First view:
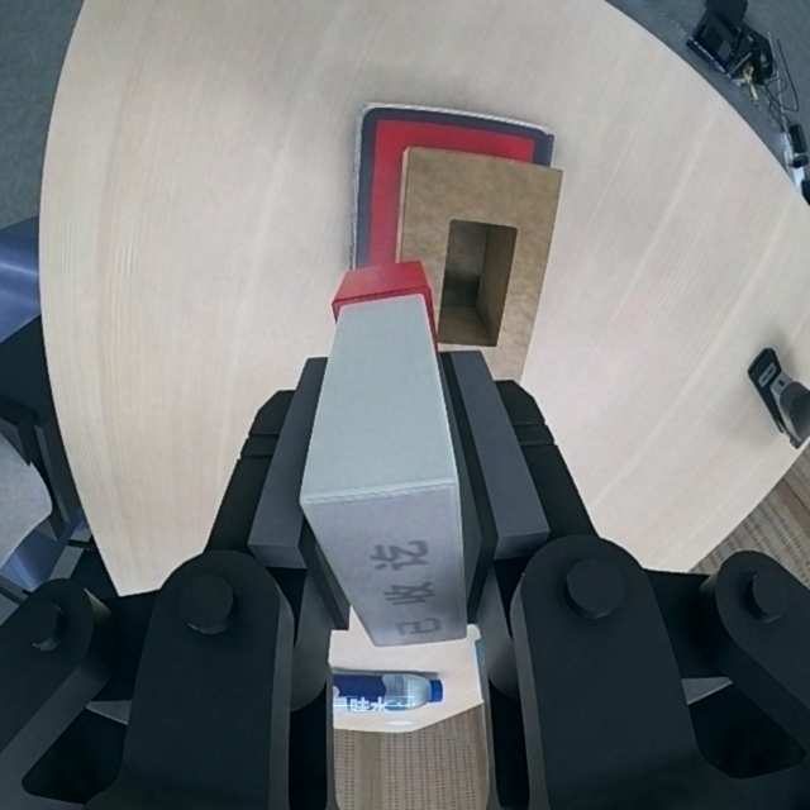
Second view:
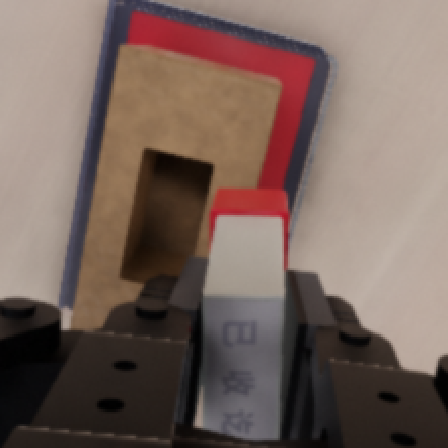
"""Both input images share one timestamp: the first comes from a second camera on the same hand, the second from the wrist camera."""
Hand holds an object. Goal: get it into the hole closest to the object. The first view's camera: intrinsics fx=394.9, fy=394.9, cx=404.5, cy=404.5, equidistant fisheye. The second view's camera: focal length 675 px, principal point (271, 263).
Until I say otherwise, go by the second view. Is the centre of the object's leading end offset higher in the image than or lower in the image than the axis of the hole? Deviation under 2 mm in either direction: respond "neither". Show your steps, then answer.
Leading end at (249, 260), hole at (165, 222)
Gap along the axis ≈ 34.8 mm
Pushed straight in, it lands at (251, 226)
Its miss has a component of 4.5 px down in the image
Scale that way ≈ 3.17 px/mm
Offset = 4.5 / 3.17 = 1.4 mm
Final answer: neither
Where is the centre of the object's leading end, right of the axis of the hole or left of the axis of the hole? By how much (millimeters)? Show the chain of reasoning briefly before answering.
Leading end at (249, 260), hole at (165, 222)
Gap along the axis ≈ 34.8 mm
Pushed straight in, it lands at (251, 226)
Its miss has a component of 85.8 px right
Scale that way ≈ 3.27 px/mm
Offset = 85.8 / 3.27 = 26.2 mm
Final answer: 26.2 mm right
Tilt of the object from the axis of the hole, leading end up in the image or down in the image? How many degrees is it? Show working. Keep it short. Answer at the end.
Leading end at (249, 260)
50 mm back along its center line: (244, 346)
If it were straight, that would be at (246, 340)
The difference has a component of 5.9 px down in the image
At about 4.88 px/mm, that's 5.9 / 4.88 = 1.2 mm
Its back end leans asin(1.2 / 50) = 1° that way, so its leading end points up in the image
Final answer: 1 degree up
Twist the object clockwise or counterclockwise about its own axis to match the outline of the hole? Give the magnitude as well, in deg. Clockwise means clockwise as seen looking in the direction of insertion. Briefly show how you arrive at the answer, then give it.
Across its leading end, its midline runs from (216, 260) to (283, 261)
Matched to the hole, that would run from (216, 253) to (282, 268)
So it's rolled about 12° counterclockwise
Final answer: 12 degrees clockwise
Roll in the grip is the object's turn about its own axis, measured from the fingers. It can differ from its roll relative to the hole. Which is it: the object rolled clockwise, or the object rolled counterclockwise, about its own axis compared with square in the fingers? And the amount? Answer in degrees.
6 degrees counterclockwise
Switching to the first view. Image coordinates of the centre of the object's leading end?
(395, 341)
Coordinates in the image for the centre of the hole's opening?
(475, 286)
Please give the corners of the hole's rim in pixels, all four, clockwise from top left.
(450, 218), (518, 227), (496, 347), (435, 343)
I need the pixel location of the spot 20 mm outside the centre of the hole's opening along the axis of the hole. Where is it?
(489, 308)
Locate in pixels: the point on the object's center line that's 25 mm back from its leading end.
(397, 397)
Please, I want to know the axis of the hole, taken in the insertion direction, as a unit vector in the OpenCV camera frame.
[-0.03, -0.57, 0.82]
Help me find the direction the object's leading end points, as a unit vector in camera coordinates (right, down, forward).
[-0.03, -0.55, 0.84]
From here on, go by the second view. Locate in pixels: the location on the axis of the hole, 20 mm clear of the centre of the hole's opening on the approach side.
(155, 240)
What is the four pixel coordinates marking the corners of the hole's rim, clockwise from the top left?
(143, 146), (214, 164), (185, 293), (118, 278)
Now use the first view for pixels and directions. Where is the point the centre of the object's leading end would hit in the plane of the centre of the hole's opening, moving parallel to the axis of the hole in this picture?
(394, 295)
